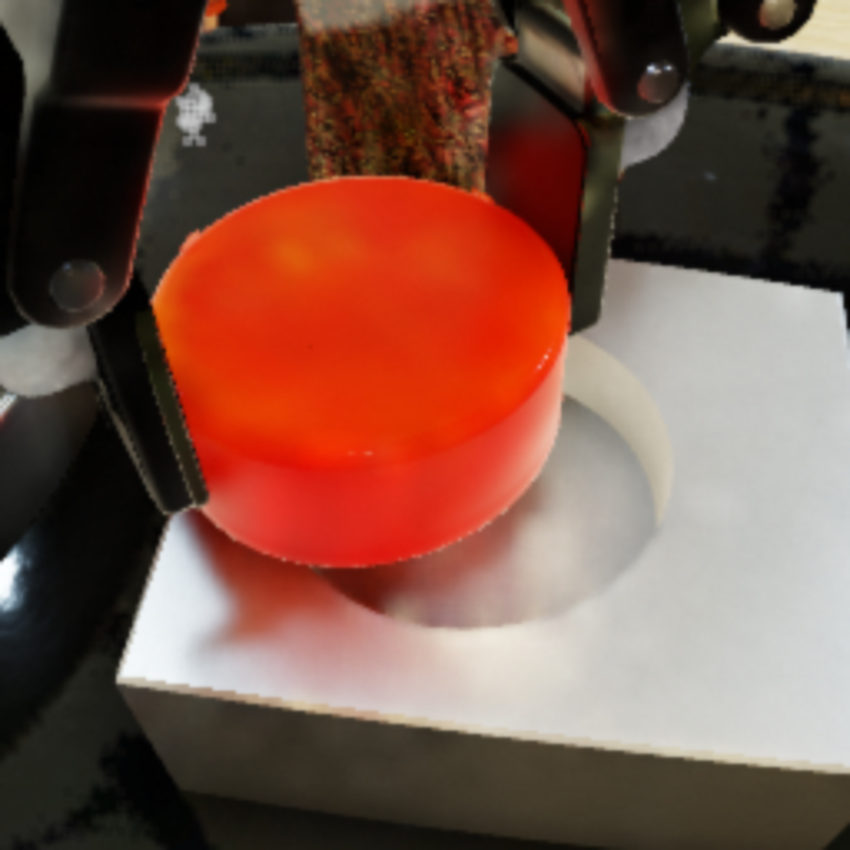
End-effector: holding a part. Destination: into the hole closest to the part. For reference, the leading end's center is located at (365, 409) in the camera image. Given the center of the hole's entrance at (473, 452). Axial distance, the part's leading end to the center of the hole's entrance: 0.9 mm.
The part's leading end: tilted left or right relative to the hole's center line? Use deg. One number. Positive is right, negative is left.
1
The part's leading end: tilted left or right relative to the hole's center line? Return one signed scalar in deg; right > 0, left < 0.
1
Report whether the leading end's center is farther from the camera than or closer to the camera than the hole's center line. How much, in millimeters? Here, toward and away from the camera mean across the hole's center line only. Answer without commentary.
7.7 mm farther
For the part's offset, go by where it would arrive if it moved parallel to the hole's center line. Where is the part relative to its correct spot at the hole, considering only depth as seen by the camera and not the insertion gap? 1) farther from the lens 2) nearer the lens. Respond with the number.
1
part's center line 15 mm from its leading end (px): (358, 334)
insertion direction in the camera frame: [-0.02, 0.52, 0.85]
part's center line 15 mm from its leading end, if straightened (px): (360, 335)
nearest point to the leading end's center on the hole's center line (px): (473, 448)
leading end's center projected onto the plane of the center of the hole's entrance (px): (366, 413)
